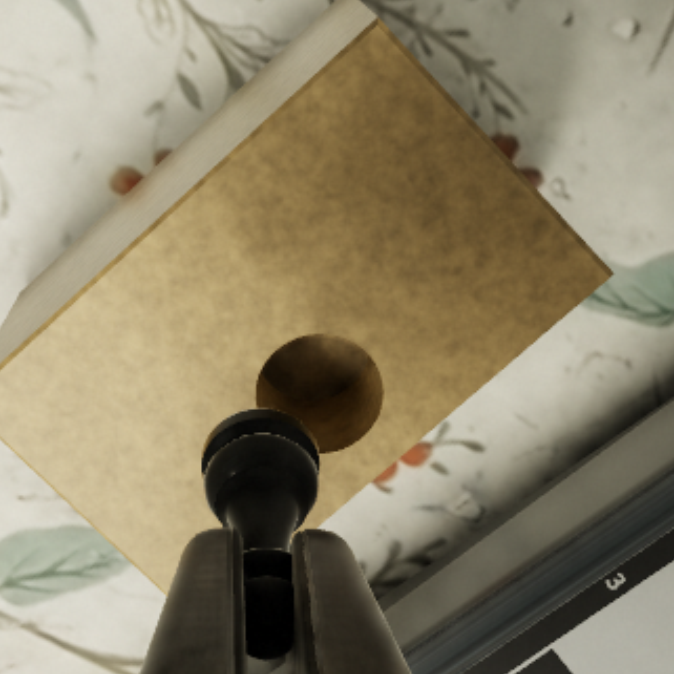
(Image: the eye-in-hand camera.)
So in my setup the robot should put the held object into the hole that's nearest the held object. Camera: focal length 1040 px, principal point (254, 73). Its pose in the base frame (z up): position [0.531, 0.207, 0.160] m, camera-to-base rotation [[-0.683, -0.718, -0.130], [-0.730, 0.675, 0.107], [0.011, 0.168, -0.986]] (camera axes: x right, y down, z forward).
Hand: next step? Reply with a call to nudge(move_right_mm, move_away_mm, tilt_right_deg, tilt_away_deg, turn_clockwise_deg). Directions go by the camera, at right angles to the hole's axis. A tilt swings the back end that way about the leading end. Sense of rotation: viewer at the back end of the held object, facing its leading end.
nudge(7.4, 5.3, 0, -10, 0)
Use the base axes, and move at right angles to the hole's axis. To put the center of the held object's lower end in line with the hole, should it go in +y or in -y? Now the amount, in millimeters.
2.6 mm -y
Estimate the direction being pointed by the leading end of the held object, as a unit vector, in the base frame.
[0.13, -0.11, -0.99]
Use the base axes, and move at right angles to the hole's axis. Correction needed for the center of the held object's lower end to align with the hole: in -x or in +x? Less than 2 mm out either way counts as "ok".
-x
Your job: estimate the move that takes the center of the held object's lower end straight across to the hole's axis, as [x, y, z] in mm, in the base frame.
[-8.8, -2.6, 0.0]
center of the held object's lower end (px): (260, 454)
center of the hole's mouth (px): (319, 394)
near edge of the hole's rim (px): (313, 334)
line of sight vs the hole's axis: 27.1°
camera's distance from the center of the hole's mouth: 13.9 cm
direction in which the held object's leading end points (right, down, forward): [-0.02, -0.33, 0.94]
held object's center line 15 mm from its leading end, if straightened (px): (263, 541)
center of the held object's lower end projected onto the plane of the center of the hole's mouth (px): (257, 360)
